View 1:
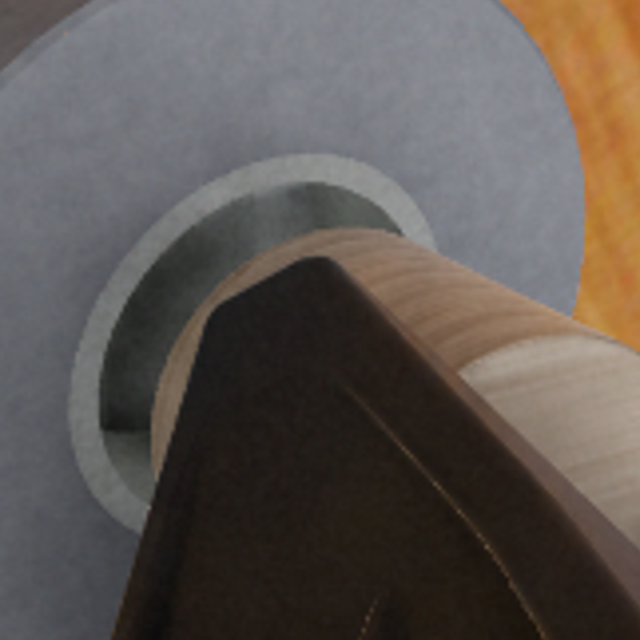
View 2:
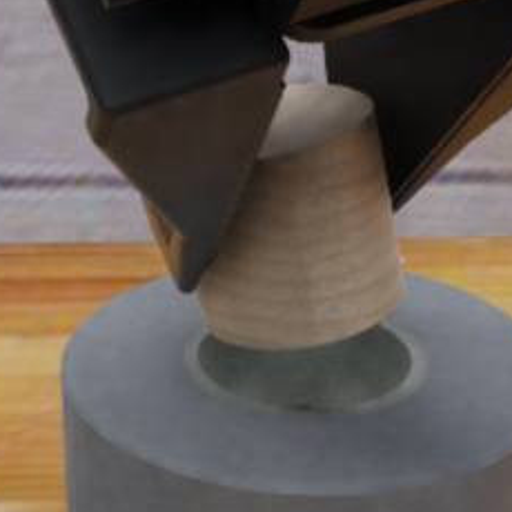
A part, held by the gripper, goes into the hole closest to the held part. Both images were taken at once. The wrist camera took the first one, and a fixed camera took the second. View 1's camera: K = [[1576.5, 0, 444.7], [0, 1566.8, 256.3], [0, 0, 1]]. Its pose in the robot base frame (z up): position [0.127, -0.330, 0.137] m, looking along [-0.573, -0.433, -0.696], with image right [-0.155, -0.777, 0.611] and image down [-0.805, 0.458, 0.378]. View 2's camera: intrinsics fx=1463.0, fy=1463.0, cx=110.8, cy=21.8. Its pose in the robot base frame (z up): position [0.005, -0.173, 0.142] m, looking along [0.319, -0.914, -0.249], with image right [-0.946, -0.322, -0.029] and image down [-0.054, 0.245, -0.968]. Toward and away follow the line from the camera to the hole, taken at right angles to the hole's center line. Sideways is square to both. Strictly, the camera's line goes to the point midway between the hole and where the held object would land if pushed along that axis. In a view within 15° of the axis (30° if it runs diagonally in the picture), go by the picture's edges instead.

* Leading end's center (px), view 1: (326, 406)
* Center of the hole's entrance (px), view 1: (270, 357)
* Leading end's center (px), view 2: (302, 300)
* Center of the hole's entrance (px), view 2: (303, 355)
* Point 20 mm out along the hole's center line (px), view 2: (304, 232)
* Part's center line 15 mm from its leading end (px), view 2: (284, 208)
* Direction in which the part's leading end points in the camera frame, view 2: [0.21, 0.95, 0.24]
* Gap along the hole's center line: 9.2 mm
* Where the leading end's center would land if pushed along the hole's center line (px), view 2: (302, 356)
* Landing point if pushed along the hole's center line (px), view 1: (265, 359)
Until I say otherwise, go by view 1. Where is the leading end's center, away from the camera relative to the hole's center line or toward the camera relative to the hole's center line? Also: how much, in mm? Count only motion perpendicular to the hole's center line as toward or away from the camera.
Toward, 0.3 mm
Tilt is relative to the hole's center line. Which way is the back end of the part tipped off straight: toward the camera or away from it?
The back end is tipped toward the camera.
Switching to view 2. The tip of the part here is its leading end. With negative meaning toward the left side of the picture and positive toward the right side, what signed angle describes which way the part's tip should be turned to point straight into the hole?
-10°
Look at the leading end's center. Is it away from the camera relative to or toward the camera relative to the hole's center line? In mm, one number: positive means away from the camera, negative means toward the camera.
-0.4
